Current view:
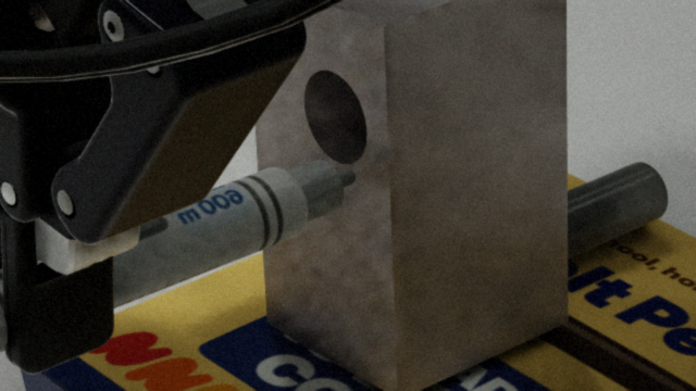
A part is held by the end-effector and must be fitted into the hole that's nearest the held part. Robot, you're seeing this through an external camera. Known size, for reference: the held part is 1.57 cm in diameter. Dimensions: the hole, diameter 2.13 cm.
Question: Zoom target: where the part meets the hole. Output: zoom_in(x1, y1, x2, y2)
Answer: zoom_in(140, 0, 520, 380)
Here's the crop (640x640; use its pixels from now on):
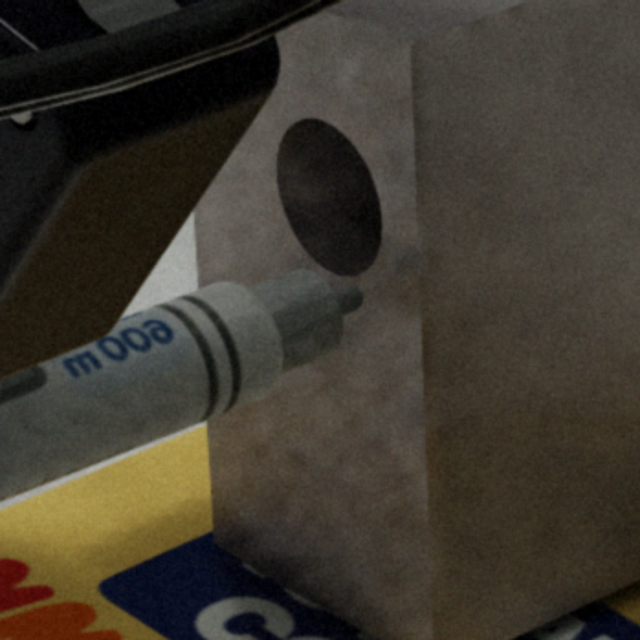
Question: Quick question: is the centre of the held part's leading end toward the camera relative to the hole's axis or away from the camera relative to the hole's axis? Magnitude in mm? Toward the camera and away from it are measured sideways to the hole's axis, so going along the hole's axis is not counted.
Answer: 1 mm toward
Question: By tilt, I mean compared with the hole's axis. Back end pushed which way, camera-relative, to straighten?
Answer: Away from the camera.
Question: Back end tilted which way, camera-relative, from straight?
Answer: Toward the camera.
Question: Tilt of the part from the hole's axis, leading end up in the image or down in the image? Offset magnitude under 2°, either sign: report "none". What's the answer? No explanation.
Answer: none
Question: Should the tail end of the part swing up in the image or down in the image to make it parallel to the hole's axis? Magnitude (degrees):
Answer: 0°
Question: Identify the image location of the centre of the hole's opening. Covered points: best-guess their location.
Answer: (328, 197)
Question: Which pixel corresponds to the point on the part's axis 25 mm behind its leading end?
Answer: (208, 352)
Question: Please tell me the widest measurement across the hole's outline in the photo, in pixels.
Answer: 166
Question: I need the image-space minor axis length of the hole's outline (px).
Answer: 94
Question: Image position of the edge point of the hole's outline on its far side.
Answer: (285, 215)
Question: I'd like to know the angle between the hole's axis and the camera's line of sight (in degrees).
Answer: 55
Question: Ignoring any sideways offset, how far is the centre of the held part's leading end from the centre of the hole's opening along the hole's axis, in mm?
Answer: 2 mm
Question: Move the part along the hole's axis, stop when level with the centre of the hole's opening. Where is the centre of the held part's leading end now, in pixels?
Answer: (369, 290)
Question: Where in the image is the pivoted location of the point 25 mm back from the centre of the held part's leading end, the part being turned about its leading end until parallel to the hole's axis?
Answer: (206, 354)
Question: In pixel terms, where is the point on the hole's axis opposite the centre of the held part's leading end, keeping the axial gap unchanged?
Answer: (319, 201)
